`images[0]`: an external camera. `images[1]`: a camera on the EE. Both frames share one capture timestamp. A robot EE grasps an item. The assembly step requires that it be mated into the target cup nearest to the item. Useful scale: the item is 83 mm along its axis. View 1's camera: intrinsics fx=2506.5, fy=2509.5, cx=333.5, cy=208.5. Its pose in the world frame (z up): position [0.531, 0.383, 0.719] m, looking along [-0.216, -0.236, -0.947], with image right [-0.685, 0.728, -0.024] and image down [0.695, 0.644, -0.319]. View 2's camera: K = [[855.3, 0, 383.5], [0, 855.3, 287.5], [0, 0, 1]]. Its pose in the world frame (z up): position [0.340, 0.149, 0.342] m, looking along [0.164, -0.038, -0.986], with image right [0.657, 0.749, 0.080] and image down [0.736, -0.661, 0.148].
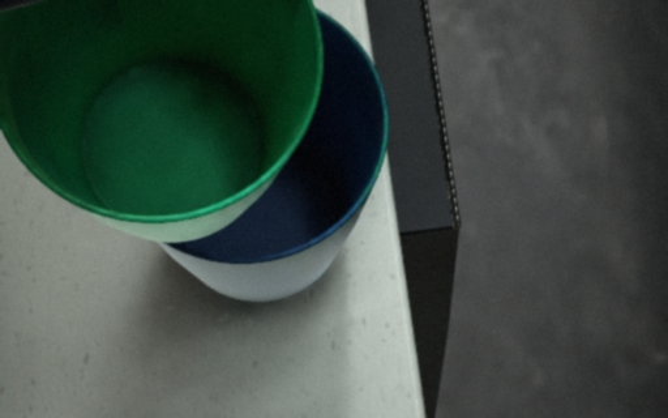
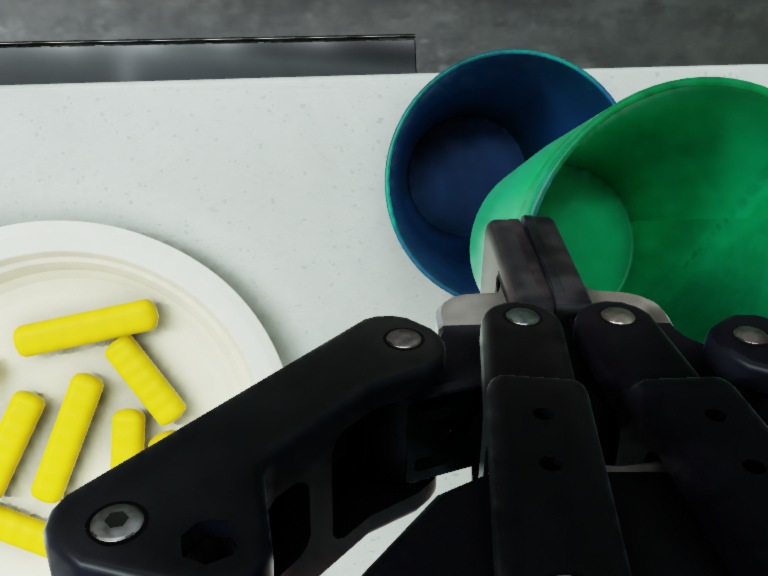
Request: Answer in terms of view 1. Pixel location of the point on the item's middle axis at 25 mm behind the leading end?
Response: [167, 123]

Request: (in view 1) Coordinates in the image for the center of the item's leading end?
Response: [172, 148]

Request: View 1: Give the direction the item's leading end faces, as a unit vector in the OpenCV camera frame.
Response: [-0.01, 0.23, 0.97]

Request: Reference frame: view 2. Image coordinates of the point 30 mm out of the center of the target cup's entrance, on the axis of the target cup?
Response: [539, 184]

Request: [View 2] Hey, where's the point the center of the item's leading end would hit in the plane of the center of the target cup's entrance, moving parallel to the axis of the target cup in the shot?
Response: [542, 243]

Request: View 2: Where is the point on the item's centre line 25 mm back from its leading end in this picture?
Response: [587, 254]

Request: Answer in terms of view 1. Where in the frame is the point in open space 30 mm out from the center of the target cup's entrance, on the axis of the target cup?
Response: [236, 83]

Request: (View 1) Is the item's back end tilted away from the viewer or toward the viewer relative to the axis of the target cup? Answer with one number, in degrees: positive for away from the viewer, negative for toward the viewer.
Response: -6

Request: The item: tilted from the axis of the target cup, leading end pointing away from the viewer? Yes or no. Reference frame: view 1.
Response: yes

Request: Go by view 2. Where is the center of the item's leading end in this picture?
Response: [553, 247]

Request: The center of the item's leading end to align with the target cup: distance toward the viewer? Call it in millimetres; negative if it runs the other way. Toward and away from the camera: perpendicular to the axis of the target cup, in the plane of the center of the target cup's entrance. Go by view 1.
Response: -7.3

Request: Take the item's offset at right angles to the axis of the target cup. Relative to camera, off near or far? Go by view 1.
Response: Near

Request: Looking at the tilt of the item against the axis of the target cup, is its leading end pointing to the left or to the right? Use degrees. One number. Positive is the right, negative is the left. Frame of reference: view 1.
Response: -1

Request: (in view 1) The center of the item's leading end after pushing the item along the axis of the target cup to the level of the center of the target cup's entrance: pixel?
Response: [176, 164]

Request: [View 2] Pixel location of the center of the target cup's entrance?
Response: [513, 181]

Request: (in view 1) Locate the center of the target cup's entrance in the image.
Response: [243, 124]

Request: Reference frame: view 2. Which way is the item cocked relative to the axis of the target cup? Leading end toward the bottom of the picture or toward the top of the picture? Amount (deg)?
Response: 2° down

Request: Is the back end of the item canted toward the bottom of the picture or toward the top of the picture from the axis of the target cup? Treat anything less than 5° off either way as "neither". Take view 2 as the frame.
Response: neither
